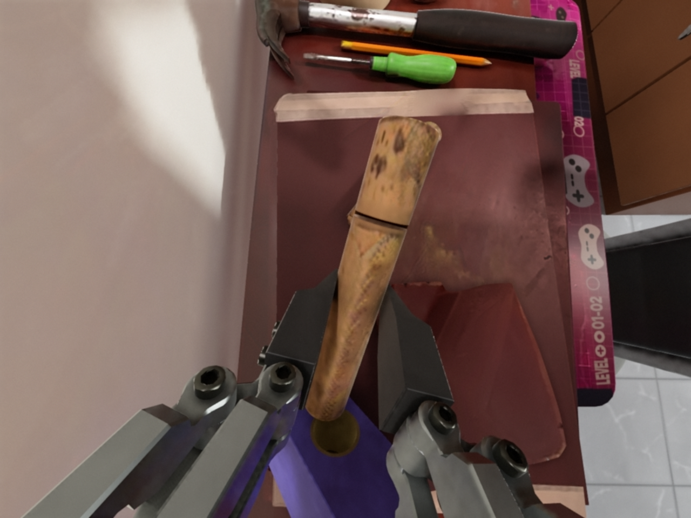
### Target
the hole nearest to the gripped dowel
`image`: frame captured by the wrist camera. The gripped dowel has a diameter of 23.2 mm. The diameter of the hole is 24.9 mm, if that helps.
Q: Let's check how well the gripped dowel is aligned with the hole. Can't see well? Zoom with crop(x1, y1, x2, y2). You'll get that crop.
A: crop(230, 260, 460, 490)
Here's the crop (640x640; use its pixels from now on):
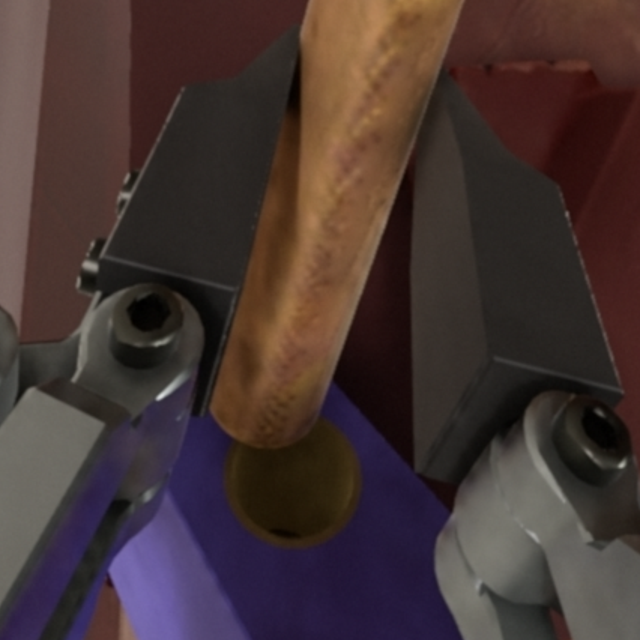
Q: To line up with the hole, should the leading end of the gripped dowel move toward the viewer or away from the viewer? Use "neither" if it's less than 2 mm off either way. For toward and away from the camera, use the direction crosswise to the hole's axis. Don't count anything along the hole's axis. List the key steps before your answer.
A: Leading end at (263, 393), hole at (293, 471)
Gap along the axis ≈ 18.0 mm
Pushed straight in, it lands at (255, 459)
Its miss has a component of 6.5 px away from the viewer
Scale that way ≈ 4.79 px/mm
Offset = 6.5 / 4.79 = 1.4 mm
=> neither
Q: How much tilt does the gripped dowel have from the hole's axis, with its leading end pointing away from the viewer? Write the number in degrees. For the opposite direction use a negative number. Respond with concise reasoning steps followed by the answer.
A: If it were straight, the gripped dowel would be seen about 41° from end-on
It's seen about 41° from end-on
Its back end leans 41 - 41 = 0°
=> 0
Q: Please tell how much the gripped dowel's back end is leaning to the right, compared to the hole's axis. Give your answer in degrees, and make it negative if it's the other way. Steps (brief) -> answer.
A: Leading end at (263, 393)
50 mm back along its center line: (327, 185)
If it were straight, that would be at (286, 175)
The difference has a component of 41.4 px to the right
At about 5.64 px/mm, that's 41.4 / 5.64 = 7.3 mm
Its back end leans asin(7.3 / 50) = 8° that way, so its leading end points to the left
=> 8
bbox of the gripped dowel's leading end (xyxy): [205, 343, 319, 451]
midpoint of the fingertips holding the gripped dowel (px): (362, 52)
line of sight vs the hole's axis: 37°
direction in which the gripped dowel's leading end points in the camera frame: [-0.26, 0.92, 0.30]
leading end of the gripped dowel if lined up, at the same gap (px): (302, 404)
